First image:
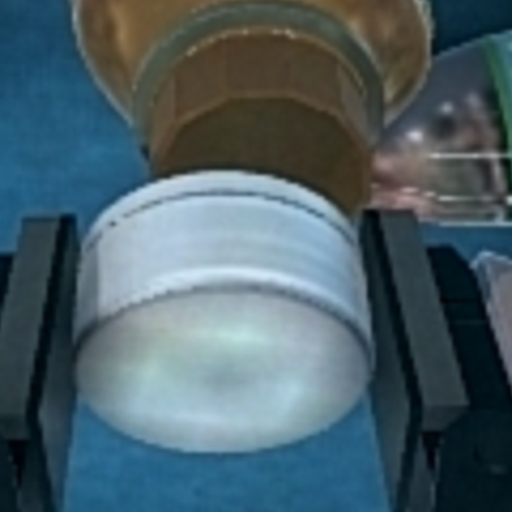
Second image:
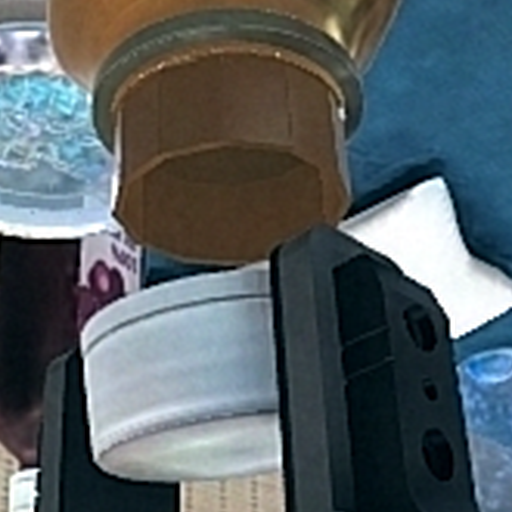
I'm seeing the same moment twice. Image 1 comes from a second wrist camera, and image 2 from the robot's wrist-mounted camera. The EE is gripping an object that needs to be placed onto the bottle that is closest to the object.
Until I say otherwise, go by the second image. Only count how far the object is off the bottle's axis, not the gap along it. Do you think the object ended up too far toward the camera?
No

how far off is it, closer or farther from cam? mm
farther, 7 mm

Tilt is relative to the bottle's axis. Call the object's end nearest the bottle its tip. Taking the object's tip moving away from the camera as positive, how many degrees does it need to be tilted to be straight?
5°

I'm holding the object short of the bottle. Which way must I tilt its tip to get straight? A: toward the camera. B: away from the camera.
B

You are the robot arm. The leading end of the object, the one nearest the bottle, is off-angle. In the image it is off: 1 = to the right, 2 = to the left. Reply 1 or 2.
2

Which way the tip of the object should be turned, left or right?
It should be turned to the right.

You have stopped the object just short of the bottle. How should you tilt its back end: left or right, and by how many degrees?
Left, 6°

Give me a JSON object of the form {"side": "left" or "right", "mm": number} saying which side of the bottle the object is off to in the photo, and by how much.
{"side": "left", "mm": 2}

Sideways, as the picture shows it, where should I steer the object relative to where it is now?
Further right
